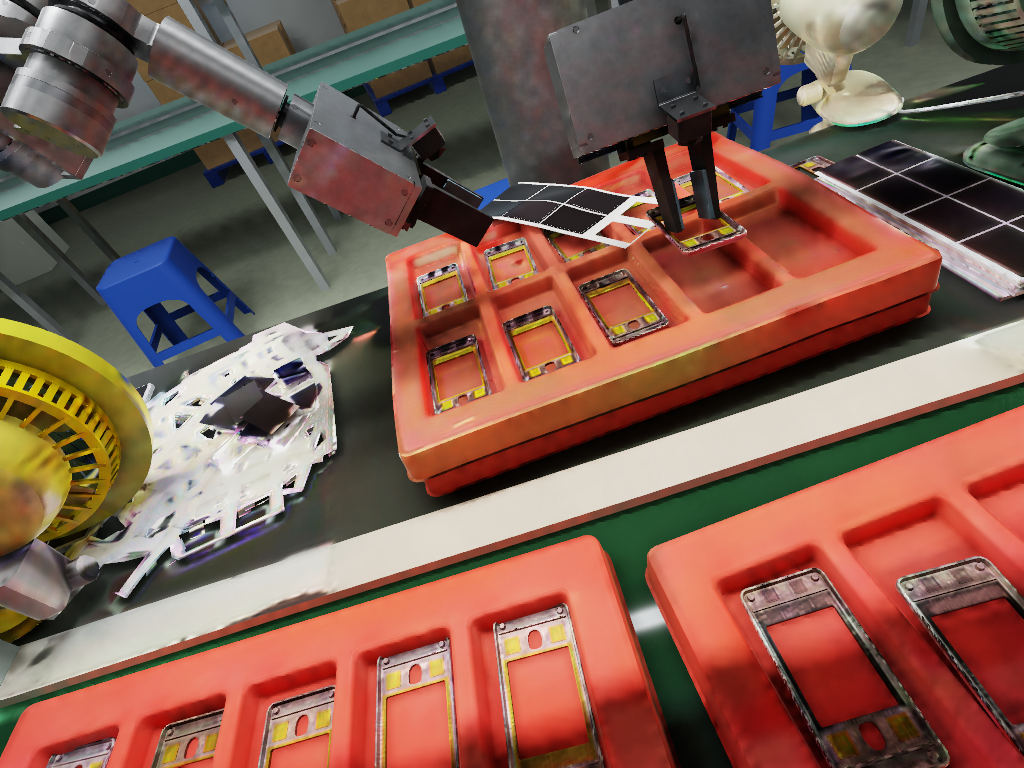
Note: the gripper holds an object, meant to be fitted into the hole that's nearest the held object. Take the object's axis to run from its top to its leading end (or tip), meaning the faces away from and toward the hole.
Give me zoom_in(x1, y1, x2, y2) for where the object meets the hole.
zoom_in(590, 70, 900, 380)
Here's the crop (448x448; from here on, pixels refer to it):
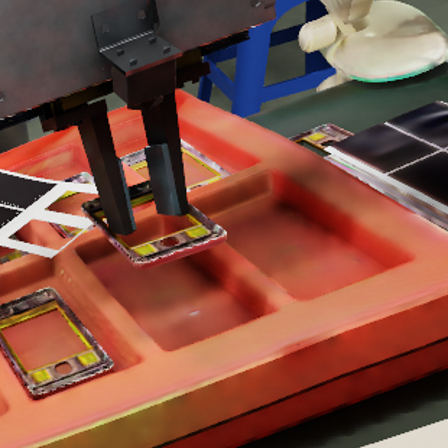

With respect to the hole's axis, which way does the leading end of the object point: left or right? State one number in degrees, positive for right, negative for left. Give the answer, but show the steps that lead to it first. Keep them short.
Leading end at [148, 225]
10 mm back along its center line: [146, 208]
If it were straight, that would be at [147, 209]
The difference has a component of 0.8 px left
At about 1.89 px/mm, that's 0.8 / 1.89 = 0.4 mm
Its top leans asin(0.4 / 10) = 2° that way, so its leading end points right
Answer: +2

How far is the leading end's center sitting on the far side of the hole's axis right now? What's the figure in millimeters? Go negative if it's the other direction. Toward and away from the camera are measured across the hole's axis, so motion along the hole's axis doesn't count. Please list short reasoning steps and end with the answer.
Leading end at [148, 225], hole at [164, 274]
Gap along the axis ≈ 31.3 mm
Pushed straight in, it lands at [150, 271]
Its miss has a component of 4.7 px farther from the camera
Scale that way ≈ 0.95 px/mm
Offset = 4.7 / 0.95 = 4.9 mm
Answer: +4.9

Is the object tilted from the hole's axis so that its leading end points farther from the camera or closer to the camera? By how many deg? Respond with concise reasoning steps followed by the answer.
If it were straight, the object would be seen about 60° from end-on
It's seen about 64° from end-on
Its top leans 64 - 60 = 4° farther from the camera, so its leading end points closer to the camera
Answer: 4° closer

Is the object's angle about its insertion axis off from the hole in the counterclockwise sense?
No.

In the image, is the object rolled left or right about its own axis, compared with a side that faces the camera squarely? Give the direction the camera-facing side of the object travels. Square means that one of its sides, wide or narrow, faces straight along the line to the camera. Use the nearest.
Right
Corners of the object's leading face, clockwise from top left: [79, 211], [156, 184], [230, 242], [138, 273]
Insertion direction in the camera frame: [0.28, 0.69, 0.67]
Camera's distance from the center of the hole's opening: 48.6 cm
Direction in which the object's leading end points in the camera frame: [0.30, 0.74, 0.60]
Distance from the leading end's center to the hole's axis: 9.3 mm
